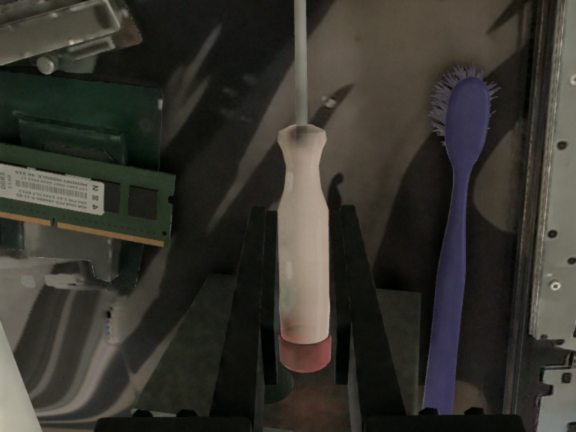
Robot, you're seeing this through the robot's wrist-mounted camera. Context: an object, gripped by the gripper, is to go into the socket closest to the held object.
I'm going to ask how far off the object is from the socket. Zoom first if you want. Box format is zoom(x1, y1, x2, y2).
zoom(160, 102, 490, 432)
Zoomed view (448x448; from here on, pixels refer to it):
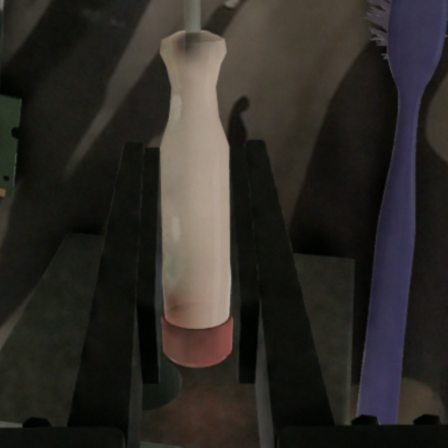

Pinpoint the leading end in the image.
(197, 354)

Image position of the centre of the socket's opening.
(143, 382)

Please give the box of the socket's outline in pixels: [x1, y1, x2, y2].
[105, 356, 182, 410]

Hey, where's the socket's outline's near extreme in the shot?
(143, 410)

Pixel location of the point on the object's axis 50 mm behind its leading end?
(194, 124)

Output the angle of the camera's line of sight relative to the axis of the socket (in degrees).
47.0°

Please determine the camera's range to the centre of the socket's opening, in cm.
19.5 cm

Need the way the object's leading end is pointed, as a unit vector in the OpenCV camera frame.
[0.02, 0.97, 0.23]

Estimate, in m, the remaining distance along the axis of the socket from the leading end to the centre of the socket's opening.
0.0108 m

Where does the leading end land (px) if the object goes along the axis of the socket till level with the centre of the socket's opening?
(198, 392)

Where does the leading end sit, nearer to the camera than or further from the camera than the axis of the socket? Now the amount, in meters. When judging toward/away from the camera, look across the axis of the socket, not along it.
nearer, 0.0038 m

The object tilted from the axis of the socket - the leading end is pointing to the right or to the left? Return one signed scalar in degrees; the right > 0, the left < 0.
-0.9

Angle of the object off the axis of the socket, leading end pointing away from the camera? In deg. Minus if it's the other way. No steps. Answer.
-14.7

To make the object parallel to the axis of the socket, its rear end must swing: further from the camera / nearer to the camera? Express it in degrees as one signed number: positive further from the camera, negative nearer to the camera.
-14.7

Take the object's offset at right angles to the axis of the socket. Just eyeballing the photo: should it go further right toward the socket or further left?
It should go further left.

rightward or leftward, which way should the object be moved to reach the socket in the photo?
leftward
